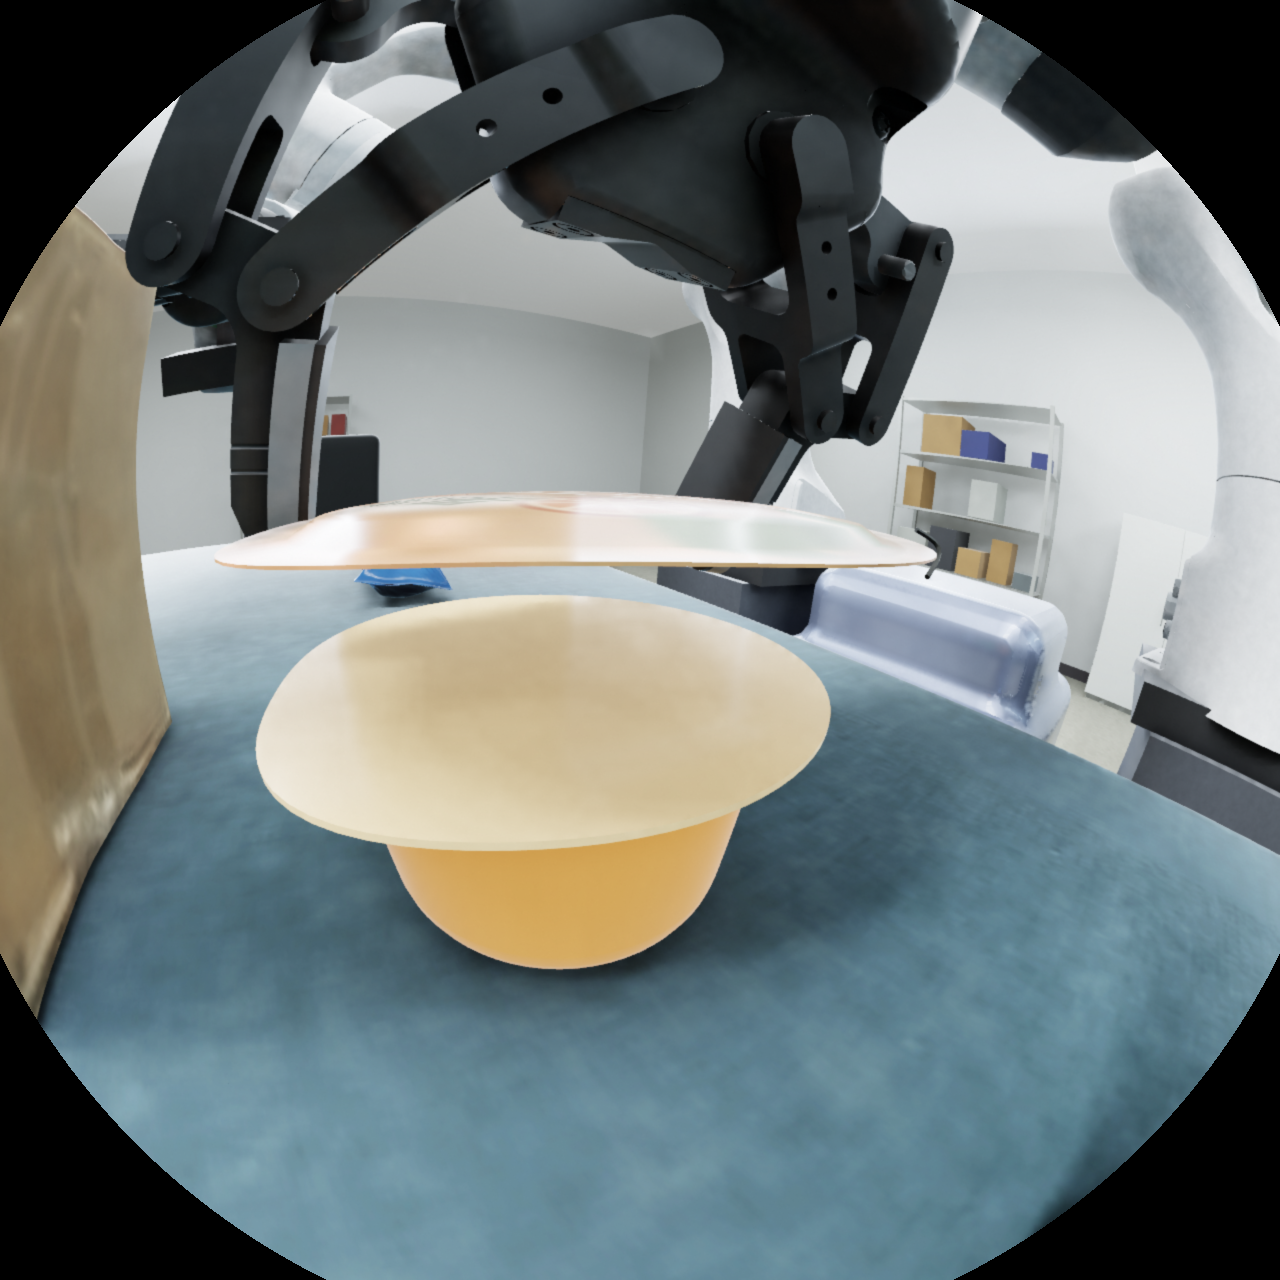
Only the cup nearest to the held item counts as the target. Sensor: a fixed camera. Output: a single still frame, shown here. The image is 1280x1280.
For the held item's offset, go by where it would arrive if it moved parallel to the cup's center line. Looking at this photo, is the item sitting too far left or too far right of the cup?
It's sitting too far right.
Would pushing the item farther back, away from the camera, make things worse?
No
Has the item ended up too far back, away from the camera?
No
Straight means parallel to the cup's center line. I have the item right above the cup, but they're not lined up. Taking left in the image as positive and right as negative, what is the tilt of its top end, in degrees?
2°
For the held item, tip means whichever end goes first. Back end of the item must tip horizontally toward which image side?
Right
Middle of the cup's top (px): (546, 660)
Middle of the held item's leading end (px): (588, 513)
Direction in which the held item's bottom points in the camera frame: [-0.05, 0.95, 0.31]
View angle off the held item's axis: 86 degrees
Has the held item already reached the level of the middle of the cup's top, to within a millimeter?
No
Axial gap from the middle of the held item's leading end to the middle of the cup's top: 25 mm
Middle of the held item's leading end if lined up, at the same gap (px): (551, 509)
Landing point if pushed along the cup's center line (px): (581, 677)
